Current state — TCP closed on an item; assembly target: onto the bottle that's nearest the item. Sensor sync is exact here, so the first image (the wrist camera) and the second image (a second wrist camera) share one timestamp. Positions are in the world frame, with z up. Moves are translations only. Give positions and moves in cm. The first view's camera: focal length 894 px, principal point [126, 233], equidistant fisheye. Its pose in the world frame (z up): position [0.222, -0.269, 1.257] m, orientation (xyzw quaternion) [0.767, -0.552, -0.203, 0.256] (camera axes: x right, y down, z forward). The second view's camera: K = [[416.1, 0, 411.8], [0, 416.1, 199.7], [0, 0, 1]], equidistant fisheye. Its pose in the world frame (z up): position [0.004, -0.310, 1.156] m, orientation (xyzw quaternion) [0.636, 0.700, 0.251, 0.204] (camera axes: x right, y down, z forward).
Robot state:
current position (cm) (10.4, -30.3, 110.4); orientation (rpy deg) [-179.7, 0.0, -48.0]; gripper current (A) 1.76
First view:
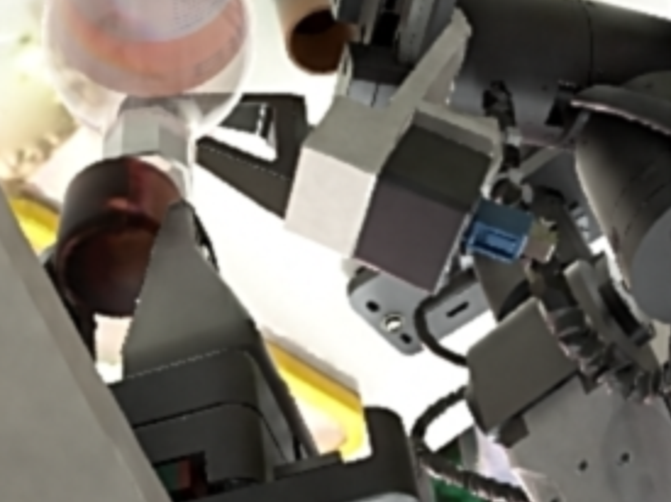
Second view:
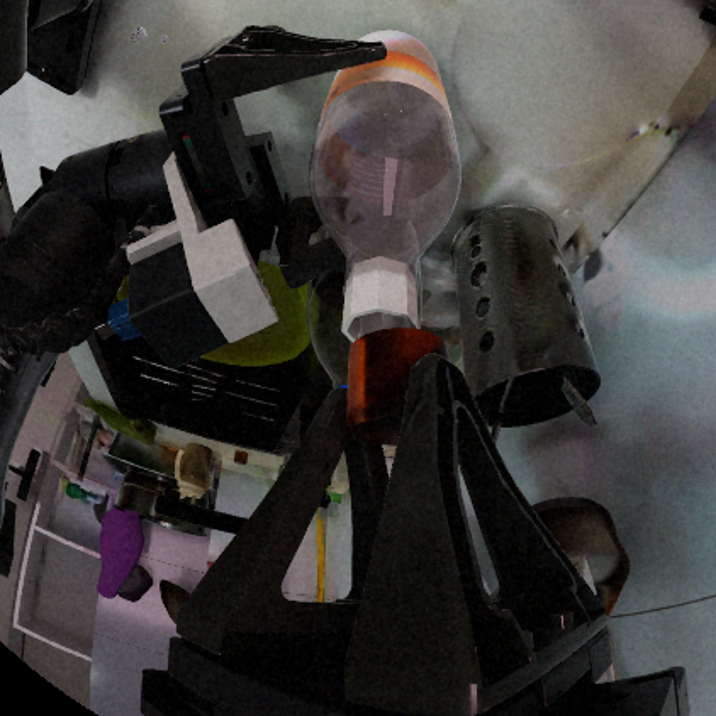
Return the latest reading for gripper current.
1.76 A
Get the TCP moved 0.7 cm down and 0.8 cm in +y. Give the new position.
(10.4, -29.5, 109.7)
